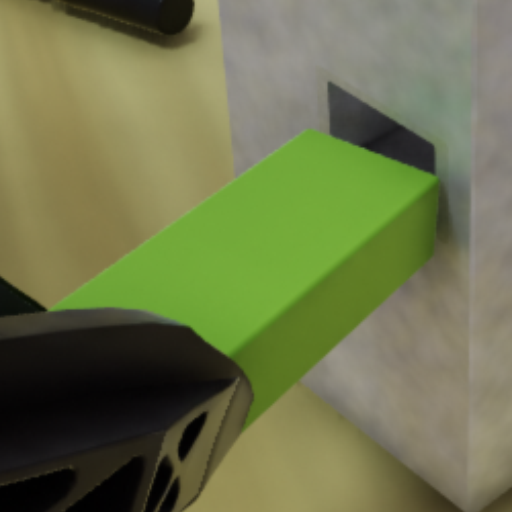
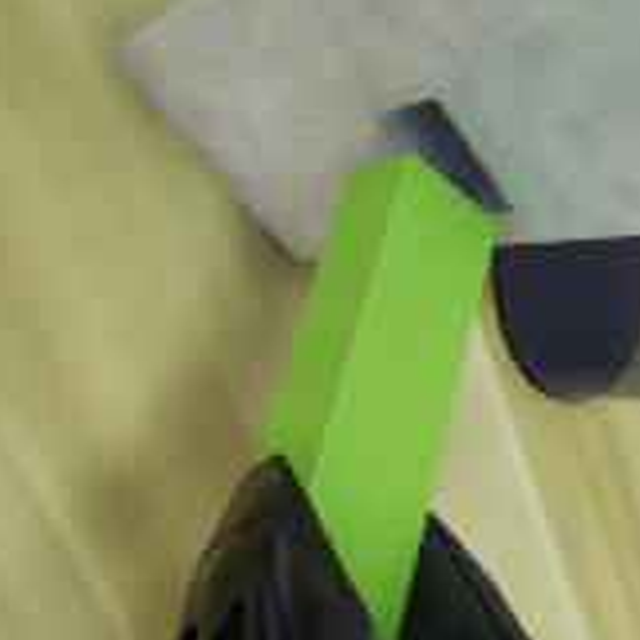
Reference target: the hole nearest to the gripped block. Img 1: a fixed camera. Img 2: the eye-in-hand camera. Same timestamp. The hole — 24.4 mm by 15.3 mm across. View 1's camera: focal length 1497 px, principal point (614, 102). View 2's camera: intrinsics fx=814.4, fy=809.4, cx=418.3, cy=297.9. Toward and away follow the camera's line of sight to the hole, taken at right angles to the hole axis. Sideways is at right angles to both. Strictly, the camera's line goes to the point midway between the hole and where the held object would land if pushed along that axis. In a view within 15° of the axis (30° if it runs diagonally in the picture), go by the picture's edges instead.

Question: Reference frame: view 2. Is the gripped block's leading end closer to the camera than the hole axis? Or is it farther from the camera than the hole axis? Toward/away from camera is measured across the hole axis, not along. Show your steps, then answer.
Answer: View 2: leading end at (426, 194), hole at (443, 163)
View 1: leading end at (372, 190), hole at (380, 153)
Let g be the gap along the axis, d the offset away from view 2's camera, and s the offset to the right in view 2
s ≈ 0.5 mm
In view 2 it looks 5.9 mm out along the axis: 0.81 g + 0.59 d = 5.9
In view 1 it looks 4.4 mm across the axis (down is positive): 0.98 d + 0.19 s = 4.4
Solving: g = 4.1 mm, d = 4.4 mm
Answer: farther
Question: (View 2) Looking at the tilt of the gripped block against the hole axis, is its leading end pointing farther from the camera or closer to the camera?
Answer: closer
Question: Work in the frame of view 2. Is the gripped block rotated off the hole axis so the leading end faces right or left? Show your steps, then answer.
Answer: Leading end at (426, 194)
50 mm back along its center line: (344, 484)
If it were straight, that would be at (258, 439)
The difference has a component of 98.2 px right
At about 6.91 px/mm, that's 98.2 / 6.91 = 14.2 mm
Its tail end leans asin(14.2 / 50) = 16° that way, so its leading end points left
Answer: left
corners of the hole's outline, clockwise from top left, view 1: (327, 79), (435, 145), (435, 229), (331, 160)
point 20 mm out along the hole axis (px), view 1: (273, 208)
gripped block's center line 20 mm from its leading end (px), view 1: (292, 254)
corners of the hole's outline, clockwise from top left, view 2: (371, 114), (435, 97), (514, 211), (449, 218)
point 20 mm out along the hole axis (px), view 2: (383, 250)
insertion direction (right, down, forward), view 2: [0.48, -0.75, 0.45]
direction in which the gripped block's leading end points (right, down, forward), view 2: [0.24, -0.91, 0.35]
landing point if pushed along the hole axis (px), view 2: (437, 177)
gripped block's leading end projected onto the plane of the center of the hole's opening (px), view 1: (393, 179)
